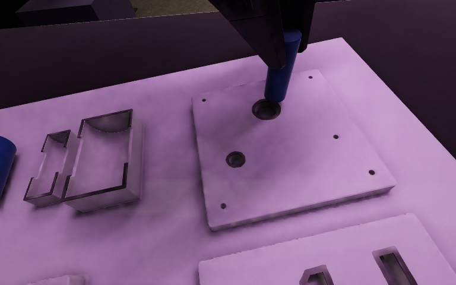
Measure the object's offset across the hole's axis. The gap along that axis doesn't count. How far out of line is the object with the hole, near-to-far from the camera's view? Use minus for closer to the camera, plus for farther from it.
+8 mm

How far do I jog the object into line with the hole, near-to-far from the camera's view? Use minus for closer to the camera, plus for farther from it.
-8 mm

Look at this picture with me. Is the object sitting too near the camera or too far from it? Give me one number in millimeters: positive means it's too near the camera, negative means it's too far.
-8 mm

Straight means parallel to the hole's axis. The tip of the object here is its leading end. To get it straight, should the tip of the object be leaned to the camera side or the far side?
Lean it 3.1° to the camera side.

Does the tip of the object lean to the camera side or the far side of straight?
It leans to the far side, by 3.1°.

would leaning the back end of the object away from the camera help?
yes

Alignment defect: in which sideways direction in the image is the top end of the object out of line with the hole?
Right

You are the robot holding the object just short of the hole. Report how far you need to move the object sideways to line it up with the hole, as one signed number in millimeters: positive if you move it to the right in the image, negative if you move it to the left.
-6 mm

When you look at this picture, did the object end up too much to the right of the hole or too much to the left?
right
